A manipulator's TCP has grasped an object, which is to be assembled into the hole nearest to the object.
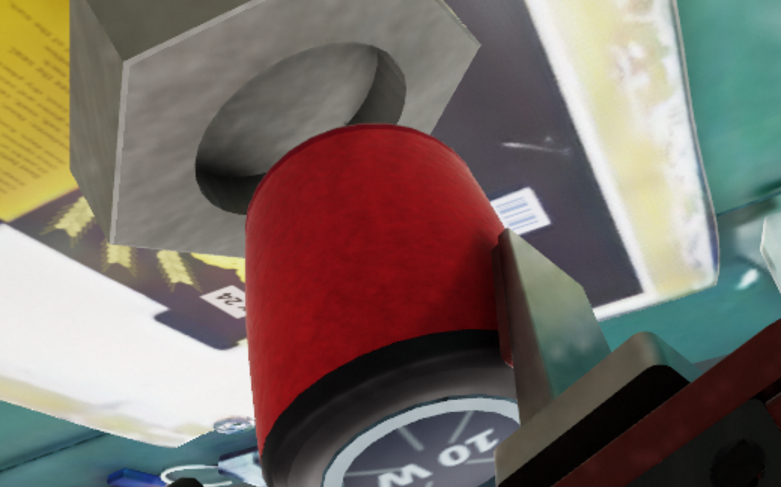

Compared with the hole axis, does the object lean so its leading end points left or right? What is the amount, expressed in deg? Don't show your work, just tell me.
right, 11 degrees
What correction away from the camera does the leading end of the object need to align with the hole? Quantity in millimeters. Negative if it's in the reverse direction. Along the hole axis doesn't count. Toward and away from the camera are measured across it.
1
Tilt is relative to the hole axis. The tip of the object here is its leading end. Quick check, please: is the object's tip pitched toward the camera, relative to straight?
No
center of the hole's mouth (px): (308, 138)
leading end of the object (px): (366, 225)
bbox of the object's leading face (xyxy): [246, 120, 476, 307]
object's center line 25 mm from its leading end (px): (381, 277)
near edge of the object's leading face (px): (318, 131)
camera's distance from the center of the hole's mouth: 22.3 cm
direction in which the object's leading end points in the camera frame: [-0.26, -0.67, 0.69]
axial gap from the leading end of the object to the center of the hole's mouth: 39 mm
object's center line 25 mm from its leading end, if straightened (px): (409, 286)
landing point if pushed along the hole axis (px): (306, 138)
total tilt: 30 degrees
